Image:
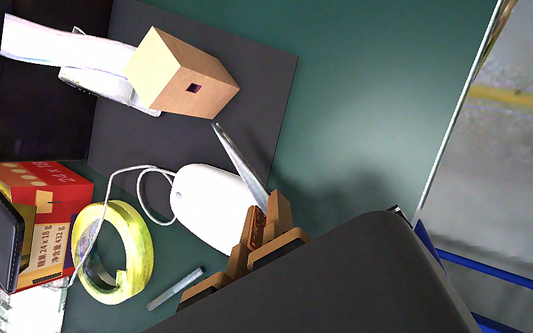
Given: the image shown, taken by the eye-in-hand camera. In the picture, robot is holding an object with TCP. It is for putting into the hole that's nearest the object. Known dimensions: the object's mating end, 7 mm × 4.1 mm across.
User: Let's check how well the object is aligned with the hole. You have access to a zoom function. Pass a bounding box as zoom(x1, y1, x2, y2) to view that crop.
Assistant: zoom(140, 80, 240, 180)
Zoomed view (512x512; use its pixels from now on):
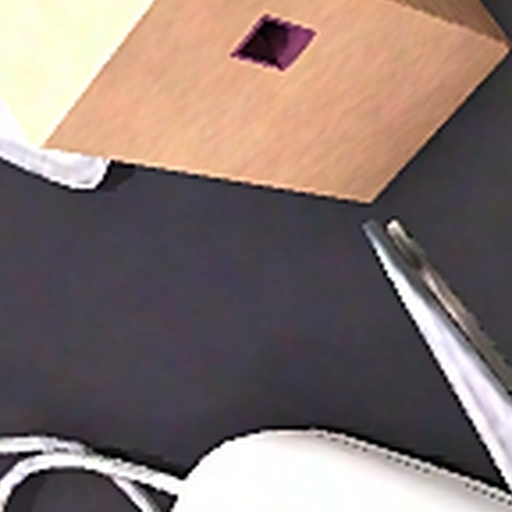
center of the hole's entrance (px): (275, 44)
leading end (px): (381, 222)
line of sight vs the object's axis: 73.2 deg
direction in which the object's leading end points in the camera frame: [-0.56, -0.83, 0.06]
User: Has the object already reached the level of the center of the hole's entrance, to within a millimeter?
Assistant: no
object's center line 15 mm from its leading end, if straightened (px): (443, 311)
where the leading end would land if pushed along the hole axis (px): (255, 42)
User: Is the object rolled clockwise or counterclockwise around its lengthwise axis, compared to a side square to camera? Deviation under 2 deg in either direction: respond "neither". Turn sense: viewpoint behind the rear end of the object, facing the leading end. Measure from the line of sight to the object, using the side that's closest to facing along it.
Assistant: counterclockwise
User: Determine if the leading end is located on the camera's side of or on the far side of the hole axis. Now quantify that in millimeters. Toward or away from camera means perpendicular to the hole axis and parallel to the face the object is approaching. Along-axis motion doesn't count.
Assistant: 2.8 mm to the camera's side
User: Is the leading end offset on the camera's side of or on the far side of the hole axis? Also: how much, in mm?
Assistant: 2.8 mm to the camera's side
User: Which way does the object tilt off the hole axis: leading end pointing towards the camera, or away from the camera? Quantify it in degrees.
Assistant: 9.9 deg towards
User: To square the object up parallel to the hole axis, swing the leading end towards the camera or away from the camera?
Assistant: away
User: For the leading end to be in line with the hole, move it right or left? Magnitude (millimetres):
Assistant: 2.1 mm right
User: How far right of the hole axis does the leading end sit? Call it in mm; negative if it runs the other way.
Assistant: -2.1
